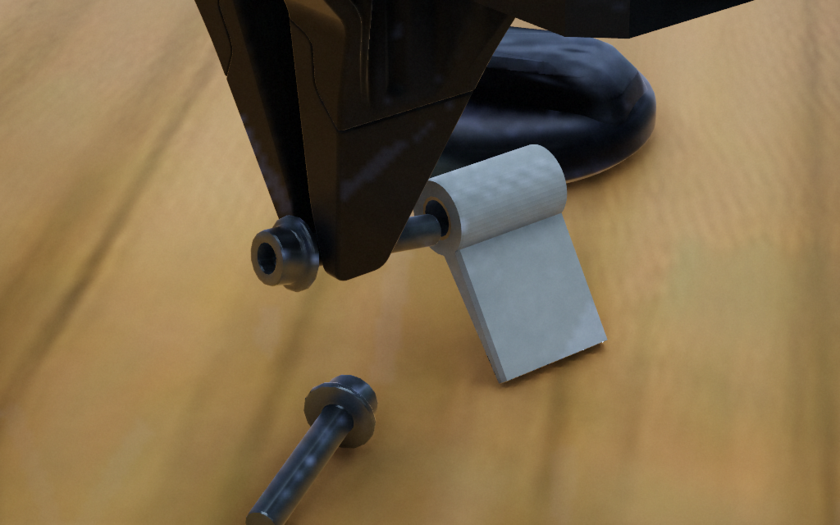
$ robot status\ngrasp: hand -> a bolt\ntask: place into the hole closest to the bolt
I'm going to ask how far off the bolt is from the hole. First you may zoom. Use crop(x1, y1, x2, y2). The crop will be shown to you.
crop(390, 170, 490, 270)
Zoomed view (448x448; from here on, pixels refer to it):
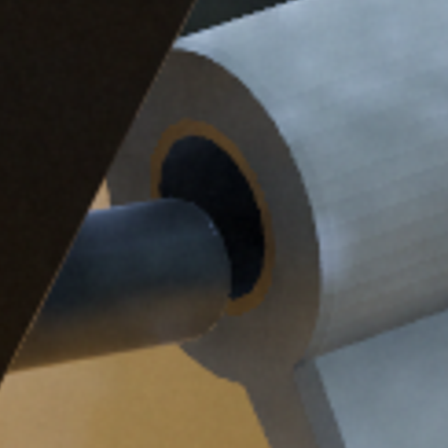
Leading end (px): [189, 267]
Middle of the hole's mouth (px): [211, 217]
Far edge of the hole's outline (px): [167, 233]
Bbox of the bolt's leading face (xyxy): [142, 197, 235, 338]
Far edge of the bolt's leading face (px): [145, 282]
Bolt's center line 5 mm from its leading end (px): [92, 284]
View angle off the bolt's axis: 51°
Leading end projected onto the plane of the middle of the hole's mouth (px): [249, 246]
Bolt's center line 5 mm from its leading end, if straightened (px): [89, 303]
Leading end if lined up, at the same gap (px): [151, 238]
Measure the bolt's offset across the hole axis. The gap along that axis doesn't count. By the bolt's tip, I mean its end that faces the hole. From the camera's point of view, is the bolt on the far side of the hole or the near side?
The near side
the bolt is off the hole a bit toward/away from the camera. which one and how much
toward, 1.8 mm
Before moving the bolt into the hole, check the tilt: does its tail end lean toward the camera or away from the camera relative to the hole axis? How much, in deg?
Toward, 6°
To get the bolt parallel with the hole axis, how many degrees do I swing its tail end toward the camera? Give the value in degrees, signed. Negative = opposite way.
-6
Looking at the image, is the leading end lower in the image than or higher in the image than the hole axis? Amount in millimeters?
Lower, 1.6 mm
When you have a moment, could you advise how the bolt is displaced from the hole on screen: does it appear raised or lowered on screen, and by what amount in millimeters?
Lowered, 1.6 mm
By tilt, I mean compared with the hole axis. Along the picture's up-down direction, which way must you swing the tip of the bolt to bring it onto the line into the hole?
Upward
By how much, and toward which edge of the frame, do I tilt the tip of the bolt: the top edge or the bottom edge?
7° toward the top edge
